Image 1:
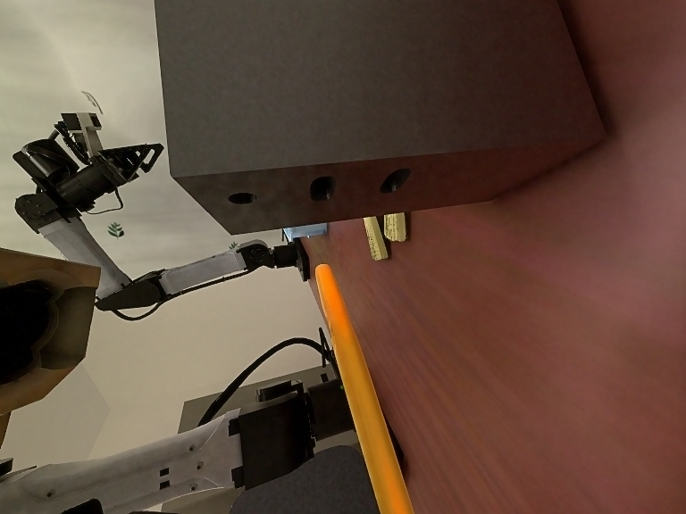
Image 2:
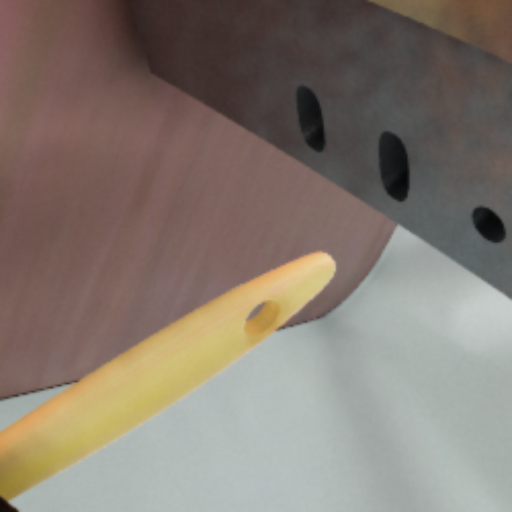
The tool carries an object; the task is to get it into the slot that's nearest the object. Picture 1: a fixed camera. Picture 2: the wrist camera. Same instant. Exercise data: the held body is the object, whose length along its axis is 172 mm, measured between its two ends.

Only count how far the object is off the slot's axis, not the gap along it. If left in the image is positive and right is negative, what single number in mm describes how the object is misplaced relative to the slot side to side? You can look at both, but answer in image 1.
+4.2 mm
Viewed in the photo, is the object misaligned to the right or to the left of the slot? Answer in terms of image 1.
Left
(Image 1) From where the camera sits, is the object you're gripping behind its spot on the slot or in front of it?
In front
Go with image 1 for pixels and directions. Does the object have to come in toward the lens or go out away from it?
out
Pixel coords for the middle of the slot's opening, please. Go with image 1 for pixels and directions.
(322, 189)
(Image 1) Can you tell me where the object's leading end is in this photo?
(320, 264)
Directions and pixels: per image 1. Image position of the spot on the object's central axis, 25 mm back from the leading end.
(349, 357)
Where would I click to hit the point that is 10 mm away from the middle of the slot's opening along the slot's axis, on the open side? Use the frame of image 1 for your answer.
(328, 221)
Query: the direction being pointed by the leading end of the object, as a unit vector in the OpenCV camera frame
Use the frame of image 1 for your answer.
[-0.30, -0.94, 0.15]
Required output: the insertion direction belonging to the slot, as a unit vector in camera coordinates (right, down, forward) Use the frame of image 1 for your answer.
[-0.18, -0.97, 0.15]
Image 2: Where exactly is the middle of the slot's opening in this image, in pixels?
(393, 167)
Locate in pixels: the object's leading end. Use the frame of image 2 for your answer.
(332, 260)
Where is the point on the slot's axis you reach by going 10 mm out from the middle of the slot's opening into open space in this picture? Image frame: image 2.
(359, 195)
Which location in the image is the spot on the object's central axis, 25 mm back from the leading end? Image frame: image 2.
(219, 334)
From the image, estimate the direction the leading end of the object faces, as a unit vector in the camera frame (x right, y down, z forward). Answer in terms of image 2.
[0.85, -0.51, 0.14]
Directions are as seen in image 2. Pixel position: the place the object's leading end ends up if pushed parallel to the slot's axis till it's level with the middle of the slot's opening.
(412, 193)
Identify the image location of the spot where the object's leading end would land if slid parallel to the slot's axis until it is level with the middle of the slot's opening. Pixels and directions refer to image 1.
(307, 185)
